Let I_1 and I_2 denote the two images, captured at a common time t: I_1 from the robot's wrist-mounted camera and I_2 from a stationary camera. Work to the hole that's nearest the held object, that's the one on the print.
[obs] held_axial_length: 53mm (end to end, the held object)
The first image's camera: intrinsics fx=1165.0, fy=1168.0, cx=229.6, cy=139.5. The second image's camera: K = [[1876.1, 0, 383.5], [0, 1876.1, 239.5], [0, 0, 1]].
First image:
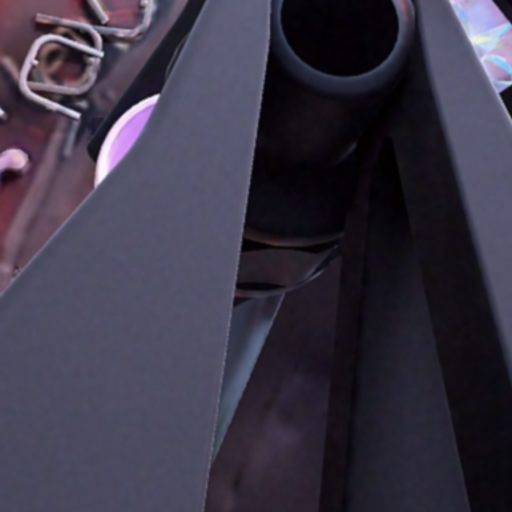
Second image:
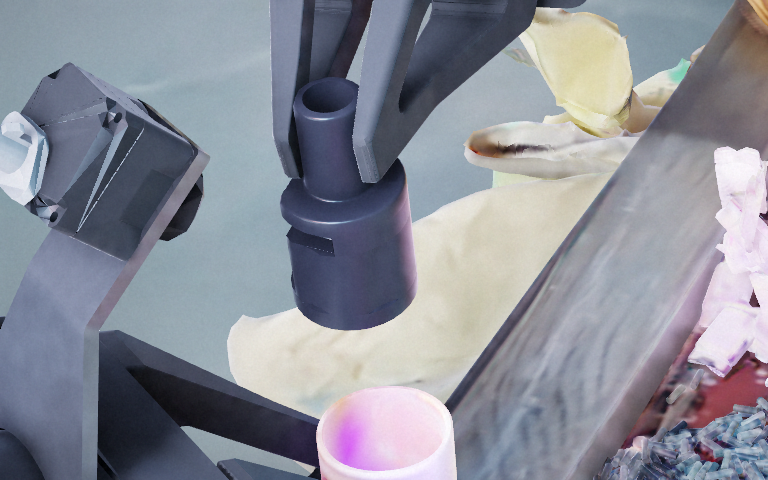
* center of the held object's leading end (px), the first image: x=248, y=193
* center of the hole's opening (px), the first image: x=193, y=183
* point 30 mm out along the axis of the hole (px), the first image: x=214, y=141
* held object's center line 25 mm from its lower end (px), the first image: x=282, y=128
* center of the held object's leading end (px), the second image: x=356, y=289
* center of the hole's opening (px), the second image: x=384, y=428
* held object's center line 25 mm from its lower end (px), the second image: x=343, y=202
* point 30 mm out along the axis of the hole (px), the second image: x=373, y=322
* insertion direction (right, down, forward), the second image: [0.08, 0.82, 0.57]
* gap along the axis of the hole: 33.5 mm
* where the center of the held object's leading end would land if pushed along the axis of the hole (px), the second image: x=369, y=407
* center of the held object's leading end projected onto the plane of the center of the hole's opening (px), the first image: x=218, y=231

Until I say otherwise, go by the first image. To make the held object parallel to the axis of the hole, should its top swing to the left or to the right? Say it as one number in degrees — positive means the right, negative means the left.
-0.6

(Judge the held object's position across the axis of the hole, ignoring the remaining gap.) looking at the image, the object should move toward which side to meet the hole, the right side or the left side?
the left side

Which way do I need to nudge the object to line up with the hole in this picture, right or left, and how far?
Left, 4.0 mm

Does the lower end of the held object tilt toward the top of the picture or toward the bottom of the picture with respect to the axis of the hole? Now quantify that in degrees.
down, 6.4°

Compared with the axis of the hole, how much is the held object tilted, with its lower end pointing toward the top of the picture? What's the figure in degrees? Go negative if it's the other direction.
-6.4

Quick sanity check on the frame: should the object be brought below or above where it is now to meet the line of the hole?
Above
